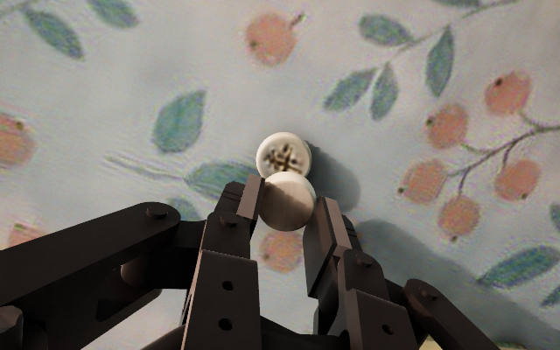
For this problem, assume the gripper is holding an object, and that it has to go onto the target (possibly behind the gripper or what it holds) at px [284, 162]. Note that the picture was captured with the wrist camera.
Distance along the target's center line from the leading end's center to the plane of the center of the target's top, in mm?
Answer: Hard to tell when looking along the axis: roughly 1 to 17 mm. A side view would settle it.
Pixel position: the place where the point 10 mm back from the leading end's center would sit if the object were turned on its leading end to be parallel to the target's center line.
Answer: (287, 204)
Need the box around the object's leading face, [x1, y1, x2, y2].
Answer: [258, 170, 314, 220]
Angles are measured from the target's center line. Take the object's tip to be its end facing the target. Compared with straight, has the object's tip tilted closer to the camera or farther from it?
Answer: Closer to the camera.
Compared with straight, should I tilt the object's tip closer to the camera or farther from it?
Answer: Farther from the camera.
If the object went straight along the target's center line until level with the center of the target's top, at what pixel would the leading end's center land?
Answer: (285, 192)
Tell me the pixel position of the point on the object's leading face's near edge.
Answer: (281, 170)
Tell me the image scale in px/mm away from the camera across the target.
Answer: 2.2
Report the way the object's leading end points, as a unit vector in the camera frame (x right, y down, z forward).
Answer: [0.01, -0.37, 0.93]
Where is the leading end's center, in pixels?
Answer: (286, 196)
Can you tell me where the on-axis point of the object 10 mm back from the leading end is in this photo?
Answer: (286, 207)
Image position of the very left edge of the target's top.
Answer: (257, 167)
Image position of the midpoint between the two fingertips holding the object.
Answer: (284, 214)
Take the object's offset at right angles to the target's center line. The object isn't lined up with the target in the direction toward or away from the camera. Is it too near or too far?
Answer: Too far
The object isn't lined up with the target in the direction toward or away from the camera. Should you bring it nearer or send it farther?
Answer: Nearer
